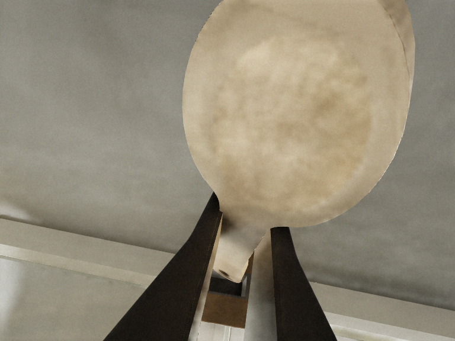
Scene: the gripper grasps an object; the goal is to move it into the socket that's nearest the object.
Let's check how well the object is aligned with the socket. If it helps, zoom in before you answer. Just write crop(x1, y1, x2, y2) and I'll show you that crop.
crop(170, 230, 270, 330)
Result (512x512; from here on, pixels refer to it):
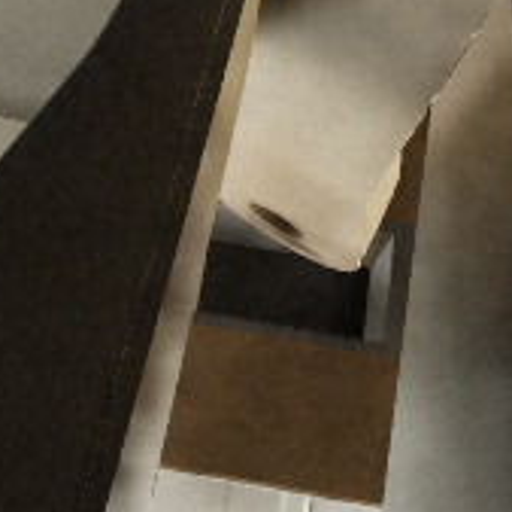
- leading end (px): (287, 206)
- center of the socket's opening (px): (293, 270)
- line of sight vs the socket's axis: 9°
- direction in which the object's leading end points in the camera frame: [-0.07, 0.56, 0.83]
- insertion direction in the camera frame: [-0.05, 0.56, 0.83]
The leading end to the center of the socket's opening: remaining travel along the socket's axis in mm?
Hard to tell when looking along the axis: probably 13 to 32 mm. A look from the side would settle it.
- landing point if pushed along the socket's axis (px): (279, 237)
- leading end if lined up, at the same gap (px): (302, 242)
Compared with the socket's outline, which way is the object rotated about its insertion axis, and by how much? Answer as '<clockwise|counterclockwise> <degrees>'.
clockwise 21
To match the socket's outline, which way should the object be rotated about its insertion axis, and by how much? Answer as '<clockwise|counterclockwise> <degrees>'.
counterclockwise 21
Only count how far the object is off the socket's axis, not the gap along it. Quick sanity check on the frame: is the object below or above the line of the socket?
Above
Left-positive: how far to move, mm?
-1.9 mm
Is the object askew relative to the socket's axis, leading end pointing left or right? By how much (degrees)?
left, 1°
